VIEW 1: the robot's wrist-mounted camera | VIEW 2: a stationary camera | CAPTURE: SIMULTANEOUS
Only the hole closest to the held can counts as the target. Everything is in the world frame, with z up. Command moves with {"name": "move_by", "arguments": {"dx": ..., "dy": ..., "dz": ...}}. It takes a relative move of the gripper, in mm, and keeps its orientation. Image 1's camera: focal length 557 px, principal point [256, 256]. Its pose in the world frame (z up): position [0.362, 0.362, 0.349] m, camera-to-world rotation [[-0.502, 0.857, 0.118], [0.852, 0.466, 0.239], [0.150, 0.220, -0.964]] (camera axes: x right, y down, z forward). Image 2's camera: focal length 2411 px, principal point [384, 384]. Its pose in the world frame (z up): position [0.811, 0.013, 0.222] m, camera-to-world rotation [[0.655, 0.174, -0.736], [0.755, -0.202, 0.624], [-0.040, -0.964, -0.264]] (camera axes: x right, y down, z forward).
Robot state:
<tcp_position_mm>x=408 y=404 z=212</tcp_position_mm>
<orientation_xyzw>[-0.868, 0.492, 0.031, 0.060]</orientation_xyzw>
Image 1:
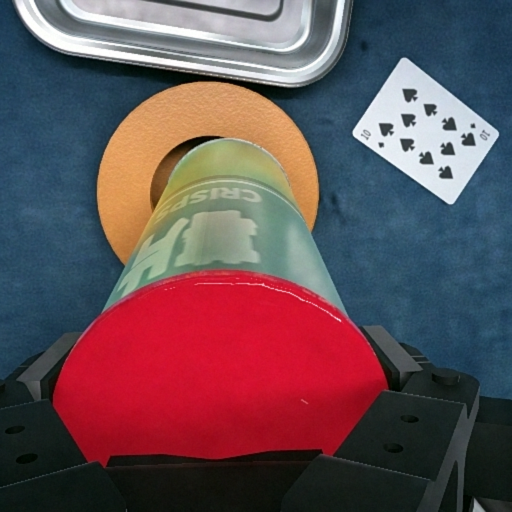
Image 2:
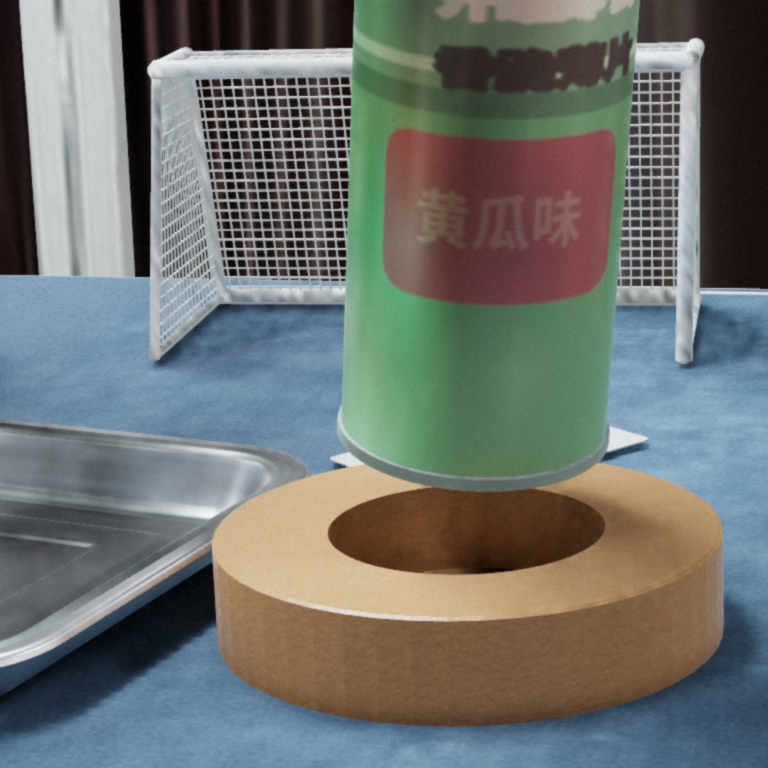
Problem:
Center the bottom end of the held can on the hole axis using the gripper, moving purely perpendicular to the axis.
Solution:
{"name": "move_by", "arguments": {"dx": 4, "dy": -7, "dz": 0}}
